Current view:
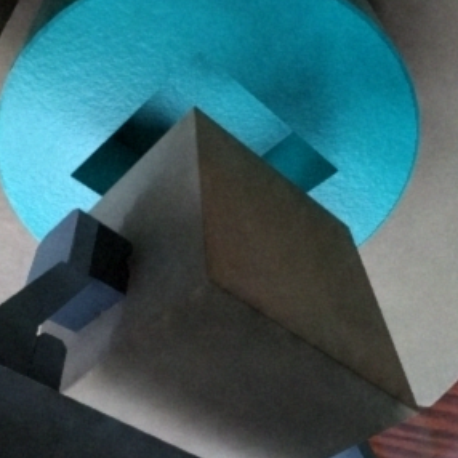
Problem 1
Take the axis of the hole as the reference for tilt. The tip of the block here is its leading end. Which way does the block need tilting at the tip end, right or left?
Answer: Right
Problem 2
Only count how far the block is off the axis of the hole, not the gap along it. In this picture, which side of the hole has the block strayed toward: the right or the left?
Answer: It has strayed toward the left.
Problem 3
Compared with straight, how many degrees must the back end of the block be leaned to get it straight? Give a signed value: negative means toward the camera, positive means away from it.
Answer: +4°
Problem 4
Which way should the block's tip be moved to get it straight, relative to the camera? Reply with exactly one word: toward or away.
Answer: toward
